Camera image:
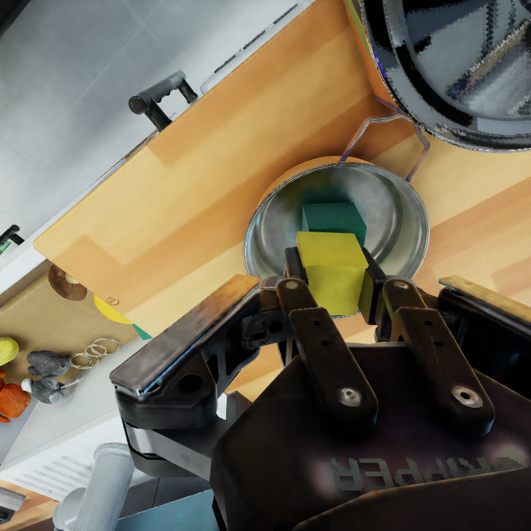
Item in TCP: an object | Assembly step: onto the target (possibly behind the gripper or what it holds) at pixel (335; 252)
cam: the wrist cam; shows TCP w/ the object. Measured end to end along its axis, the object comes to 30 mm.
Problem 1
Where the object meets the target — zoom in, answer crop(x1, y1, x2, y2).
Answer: crop(230, 160, 400, 330)
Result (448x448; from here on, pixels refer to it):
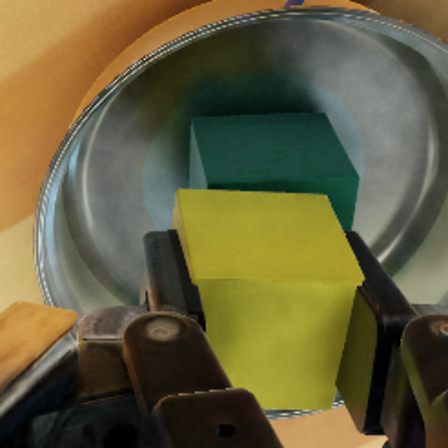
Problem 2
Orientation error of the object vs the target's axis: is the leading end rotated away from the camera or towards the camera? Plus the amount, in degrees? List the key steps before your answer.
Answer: If it were straight, the object would be seen about 35° from end-on
It's seen about 36° from end-on
Its tail end leans 36 - 35 = 1° away from the camera, so its leading end points towards the camera
=> Towards, 1 degree
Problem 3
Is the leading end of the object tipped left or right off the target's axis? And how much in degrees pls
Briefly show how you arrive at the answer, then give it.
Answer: Leading end at [240, 253]
20 mm back along its center line: [257, 315]
If it were straight, that would be at [256, 314]
The difference has a component of 0.3 px right
At about 5.6 px/mm, that's 0.3 / 5.6 = 0.1 mm
Its tail end leans asin(0.1 / 20) = 0° that way
=> 0 degrees
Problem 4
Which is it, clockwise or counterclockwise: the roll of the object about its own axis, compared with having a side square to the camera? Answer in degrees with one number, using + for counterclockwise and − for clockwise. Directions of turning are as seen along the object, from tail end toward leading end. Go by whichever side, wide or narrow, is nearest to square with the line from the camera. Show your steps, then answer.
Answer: Across its leading end, its midline runs from [167, 250] to [311, 255]
Square to the camera, that would run from [169, 272] to [312, 233]
So it's rolled about 21° clockwise
=> -21
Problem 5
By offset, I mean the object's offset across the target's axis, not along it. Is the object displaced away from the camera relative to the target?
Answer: No
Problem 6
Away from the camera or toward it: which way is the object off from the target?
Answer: toward
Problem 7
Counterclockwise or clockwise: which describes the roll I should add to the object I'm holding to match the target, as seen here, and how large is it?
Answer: Counterclockwise, 6°.
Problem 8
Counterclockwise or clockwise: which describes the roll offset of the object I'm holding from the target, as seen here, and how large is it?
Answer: Clockwise, 6°.
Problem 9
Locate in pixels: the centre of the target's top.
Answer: [277, 243]
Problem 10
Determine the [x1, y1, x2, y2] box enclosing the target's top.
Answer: [201, 176, 361, 304]
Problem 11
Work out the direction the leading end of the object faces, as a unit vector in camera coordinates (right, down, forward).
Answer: [-0.02, -0.59, 0.81]
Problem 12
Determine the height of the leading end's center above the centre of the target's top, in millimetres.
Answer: 3.6 mm
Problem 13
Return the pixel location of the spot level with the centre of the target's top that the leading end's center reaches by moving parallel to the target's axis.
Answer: [237, 243]
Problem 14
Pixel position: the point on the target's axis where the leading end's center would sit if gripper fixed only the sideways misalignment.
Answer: [281, 253]
